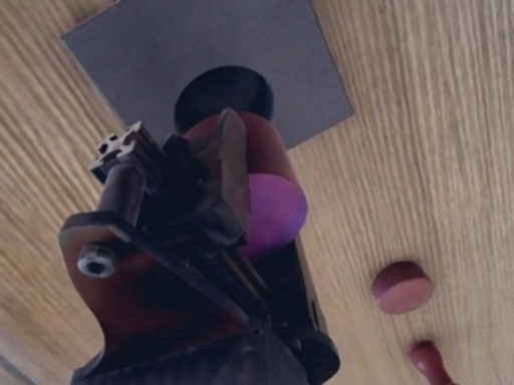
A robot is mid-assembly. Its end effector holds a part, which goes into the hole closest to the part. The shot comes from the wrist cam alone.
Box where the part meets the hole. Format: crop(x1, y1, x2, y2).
crop(100, 20, 310, 230)
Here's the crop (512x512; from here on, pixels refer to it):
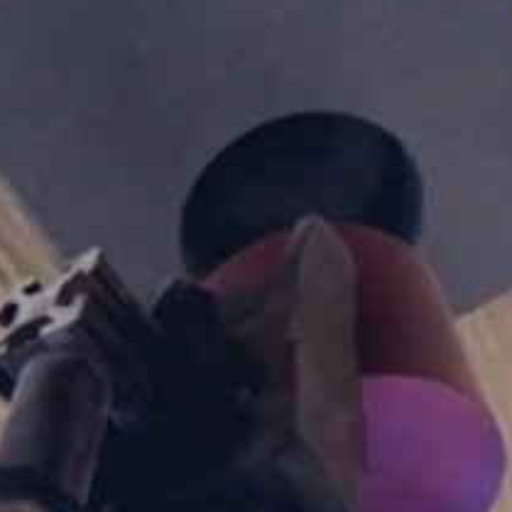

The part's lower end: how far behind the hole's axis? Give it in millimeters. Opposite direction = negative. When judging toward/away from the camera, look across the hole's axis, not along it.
4

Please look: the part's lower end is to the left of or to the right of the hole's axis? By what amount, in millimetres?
Left, 4 mm

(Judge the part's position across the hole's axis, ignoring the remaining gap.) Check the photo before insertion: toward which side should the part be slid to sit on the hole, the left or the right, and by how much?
The right, 4 mm

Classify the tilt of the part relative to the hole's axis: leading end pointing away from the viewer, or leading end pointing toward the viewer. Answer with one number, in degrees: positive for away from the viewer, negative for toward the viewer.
-6
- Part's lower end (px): (309, 331)
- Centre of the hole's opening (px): (304, 226)
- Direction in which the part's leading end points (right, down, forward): [-0.18, -0.58, 0.79]
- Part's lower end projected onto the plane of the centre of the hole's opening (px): (290, 249)
